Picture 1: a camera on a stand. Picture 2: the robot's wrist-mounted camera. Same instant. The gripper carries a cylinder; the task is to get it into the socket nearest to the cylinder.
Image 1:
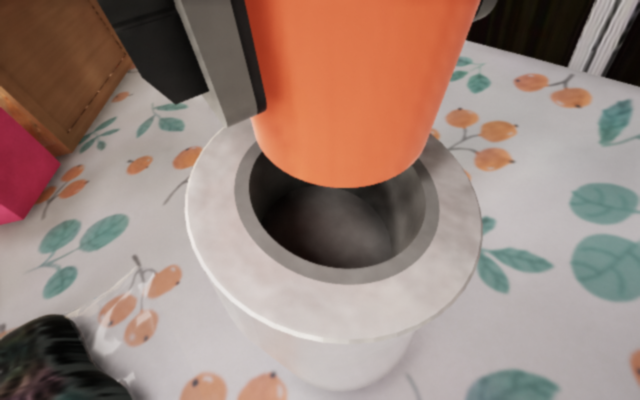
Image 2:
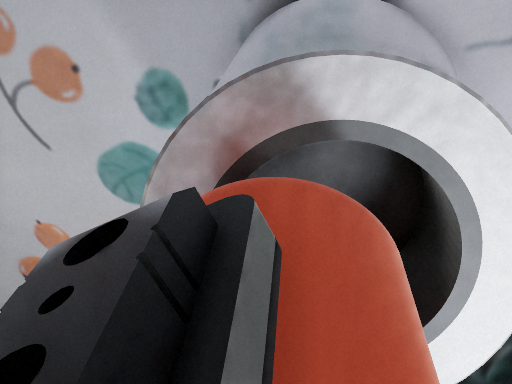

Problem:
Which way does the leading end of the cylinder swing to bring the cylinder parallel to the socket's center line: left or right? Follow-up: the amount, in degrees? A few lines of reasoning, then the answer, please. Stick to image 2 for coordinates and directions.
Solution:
Leading end at x=273, y=287
10 mm back along its center line: x=270, y=326
If it were straight, that would be at x=270, y=319
The difference has a component of 0.1 px left
At about 6.3 px/mm, that's 0.1 / 6.3 = 0.0 mm
Its tail end leans asin(0.0 / 10) = 0° that way
Answer: 0°
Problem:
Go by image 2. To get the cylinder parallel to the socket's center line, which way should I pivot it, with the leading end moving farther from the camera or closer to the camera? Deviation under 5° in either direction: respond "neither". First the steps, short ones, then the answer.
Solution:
If it were straight, the cylinder would be seen about 31° from end-on
It's seen about 38° from end-on
Its tail end leans 38 - 31 = 7° farther from the camera, so its leading end points closer to the camera
Answer: farther
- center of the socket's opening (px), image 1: x=338, y=184
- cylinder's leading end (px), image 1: x=339, y=122
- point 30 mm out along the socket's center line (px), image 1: x=362, y=89
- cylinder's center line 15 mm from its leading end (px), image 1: x=341, y=69
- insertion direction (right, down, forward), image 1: [-0.10, 0.57, 0.82]
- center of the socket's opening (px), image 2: x=334, y=258
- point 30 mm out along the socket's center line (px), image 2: x=347, y=357
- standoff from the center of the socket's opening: 12.0 mm
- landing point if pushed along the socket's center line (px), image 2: x=276, y=256
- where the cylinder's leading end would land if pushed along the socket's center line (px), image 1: x=333, y=153
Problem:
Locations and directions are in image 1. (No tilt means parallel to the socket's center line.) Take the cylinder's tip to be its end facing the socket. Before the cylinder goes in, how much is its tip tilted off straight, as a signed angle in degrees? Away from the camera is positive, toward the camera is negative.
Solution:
+2°
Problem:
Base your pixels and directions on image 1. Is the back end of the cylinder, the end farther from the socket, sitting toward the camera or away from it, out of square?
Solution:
Toward the camera
